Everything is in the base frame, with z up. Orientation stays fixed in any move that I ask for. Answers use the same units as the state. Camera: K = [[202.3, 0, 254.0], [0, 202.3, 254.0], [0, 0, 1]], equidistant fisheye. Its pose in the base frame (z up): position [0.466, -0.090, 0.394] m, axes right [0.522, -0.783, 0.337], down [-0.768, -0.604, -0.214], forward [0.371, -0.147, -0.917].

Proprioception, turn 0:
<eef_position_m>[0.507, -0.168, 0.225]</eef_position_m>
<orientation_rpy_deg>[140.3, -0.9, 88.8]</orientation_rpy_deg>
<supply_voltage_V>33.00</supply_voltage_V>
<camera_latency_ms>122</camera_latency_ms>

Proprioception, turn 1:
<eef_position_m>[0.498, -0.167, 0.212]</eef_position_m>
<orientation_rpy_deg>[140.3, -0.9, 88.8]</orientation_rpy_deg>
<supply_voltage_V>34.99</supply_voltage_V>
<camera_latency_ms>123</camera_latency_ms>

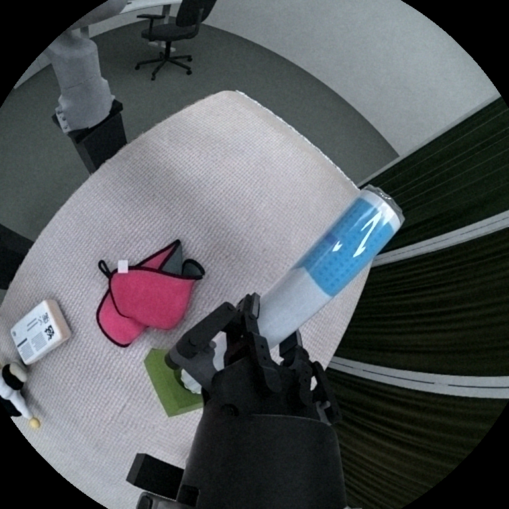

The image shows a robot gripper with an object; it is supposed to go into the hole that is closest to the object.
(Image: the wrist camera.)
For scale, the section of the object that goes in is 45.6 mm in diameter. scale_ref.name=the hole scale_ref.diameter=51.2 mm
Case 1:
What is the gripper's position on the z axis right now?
0.212

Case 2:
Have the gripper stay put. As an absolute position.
[0.498, -0.167, 0.212]

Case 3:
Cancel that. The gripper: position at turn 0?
[0.507, -0.168, 0.225]
